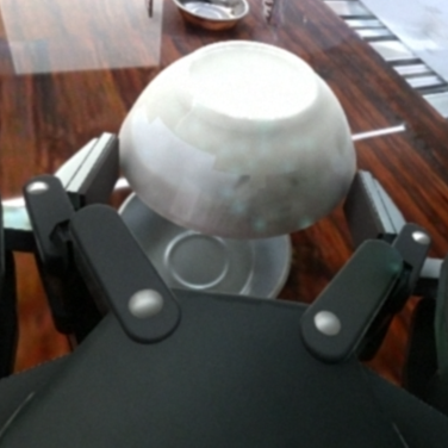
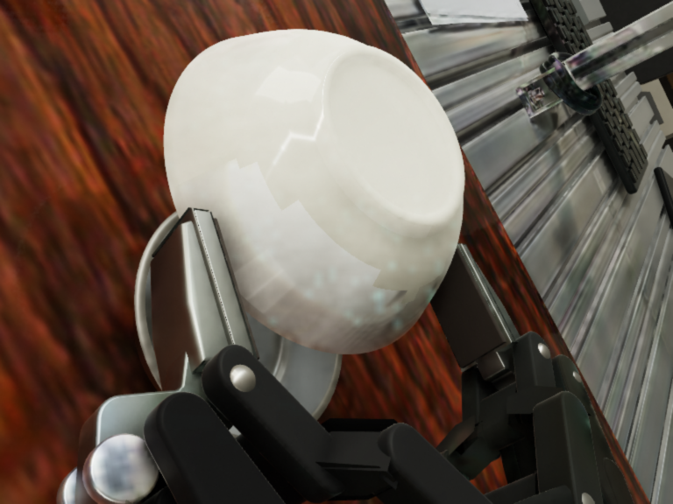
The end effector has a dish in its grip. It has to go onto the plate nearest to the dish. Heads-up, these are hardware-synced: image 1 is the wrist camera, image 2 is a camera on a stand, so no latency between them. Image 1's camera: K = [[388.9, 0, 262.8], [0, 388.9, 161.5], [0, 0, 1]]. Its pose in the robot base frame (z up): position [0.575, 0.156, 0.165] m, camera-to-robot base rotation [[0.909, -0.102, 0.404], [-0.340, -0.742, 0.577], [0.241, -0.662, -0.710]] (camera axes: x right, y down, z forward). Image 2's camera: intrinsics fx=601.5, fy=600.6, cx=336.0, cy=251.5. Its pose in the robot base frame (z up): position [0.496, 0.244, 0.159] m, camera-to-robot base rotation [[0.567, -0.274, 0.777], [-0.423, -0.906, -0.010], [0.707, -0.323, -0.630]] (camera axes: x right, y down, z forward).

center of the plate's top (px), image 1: (205, 236)
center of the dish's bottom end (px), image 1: (242, 140)
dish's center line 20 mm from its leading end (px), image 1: (248, 102)
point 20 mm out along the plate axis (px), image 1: (212, 208)
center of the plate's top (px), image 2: (254, 315)
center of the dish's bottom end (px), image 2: (321, 186)
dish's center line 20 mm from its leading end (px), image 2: (367, 154)
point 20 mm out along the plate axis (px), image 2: (299, 296)
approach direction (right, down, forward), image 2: [-0.71, 0.32, 0.63]
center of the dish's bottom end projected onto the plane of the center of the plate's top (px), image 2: (259, 221)
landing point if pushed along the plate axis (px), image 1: (230, 182)

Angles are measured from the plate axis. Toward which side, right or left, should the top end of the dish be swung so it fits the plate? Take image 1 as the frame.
right

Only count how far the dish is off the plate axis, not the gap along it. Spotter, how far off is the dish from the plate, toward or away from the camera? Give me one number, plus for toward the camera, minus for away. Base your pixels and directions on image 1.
-32.0 mm

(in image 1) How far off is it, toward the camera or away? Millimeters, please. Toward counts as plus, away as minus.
-32.0 mm

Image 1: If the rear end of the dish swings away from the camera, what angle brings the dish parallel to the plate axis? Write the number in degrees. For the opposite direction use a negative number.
-1

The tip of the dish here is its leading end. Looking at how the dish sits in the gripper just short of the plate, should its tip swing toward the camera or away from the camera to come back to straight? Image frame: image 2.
Its tip should swing 4° toward the camera.

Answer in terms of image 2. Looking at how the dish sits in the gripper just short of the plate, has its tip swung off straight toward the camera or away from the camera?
Its tip has swung 4° away from the camera.

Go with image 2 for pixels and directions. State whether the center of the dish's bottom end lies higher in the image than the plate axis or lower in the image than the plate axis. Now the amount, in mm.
25.5 mm higher
